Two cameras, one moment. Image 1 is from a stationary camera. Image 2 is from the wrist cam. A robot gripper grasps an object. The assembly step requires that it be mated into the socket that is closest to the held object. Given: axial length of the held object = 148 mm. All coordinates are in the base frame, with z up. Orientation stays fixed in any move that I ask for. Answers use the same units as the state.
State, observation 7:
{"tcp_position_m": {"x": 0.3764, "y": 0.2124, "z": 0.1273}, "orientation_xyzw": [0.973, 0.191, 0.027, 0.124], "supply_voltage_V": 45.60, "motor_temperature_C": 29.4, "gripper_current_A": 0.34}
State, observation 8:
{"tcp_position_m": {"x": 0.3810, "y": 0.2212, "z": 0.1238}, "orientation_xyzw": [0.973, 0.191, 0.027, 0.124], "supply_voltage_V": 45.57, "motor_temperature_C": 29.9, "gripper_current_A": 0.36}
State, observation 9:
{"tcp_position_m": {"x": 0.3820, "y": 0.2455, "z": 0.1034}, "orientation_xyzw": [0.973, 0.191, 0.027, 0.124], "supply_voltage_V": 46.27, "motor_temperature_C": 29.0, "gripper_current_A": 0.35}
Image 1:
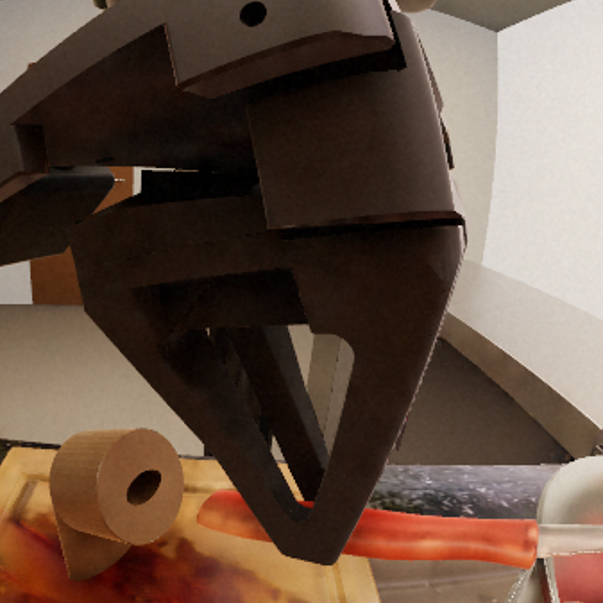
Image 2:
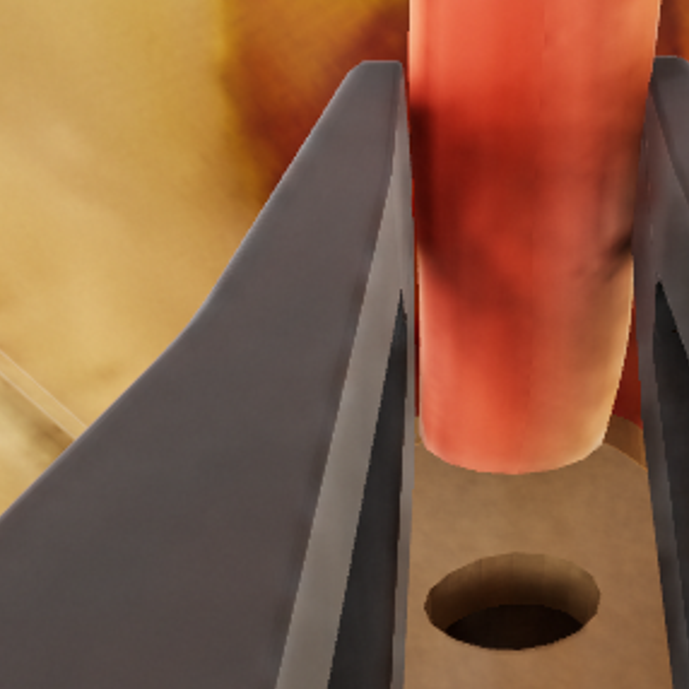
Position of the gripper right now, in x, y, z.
{"x": 0.3820, "y": 0.2455, "z": 0.1034}
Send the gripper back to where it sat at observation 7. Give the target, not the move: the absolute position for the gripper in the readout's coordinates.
{"x": 0.3764, "y": 0.2124, "z": 0.1273}
